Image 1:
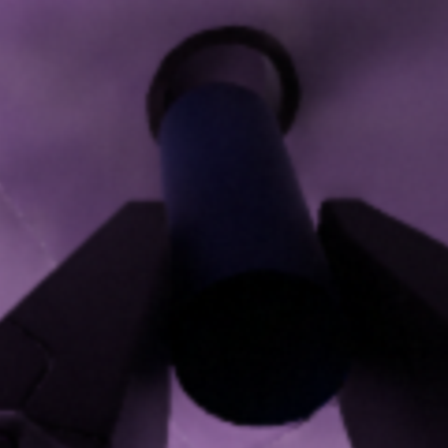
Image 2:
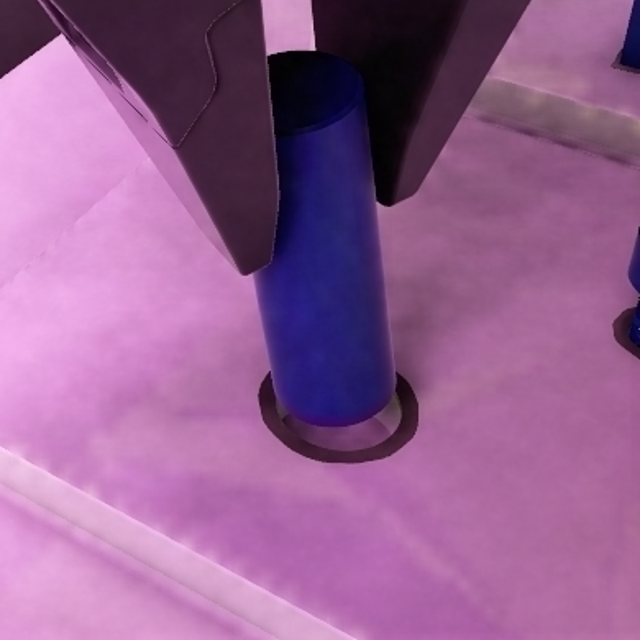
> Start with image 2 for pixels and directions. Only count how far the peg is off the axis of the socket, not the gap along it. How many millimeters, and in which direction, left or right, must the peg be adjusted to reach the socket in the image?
0.8 mm, right

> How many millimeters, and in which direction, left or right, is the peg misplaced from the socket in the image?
0.8 mm, left

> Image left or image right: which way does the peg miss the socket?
Image left

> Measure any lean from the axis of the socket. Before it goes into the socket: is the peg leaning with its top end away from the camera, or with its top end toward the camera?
toward

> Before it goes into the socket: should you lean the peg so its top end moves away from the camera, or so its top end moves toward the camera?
away

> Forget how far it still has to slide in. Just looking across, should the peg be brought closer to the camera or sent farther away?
farther away

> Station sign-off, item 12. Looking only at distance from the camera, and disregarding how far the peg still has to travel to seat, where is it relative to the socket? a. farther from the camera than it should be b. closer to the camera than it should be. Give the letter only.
b

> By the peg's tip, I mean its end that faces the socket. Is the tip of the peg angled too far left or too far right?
Too far right
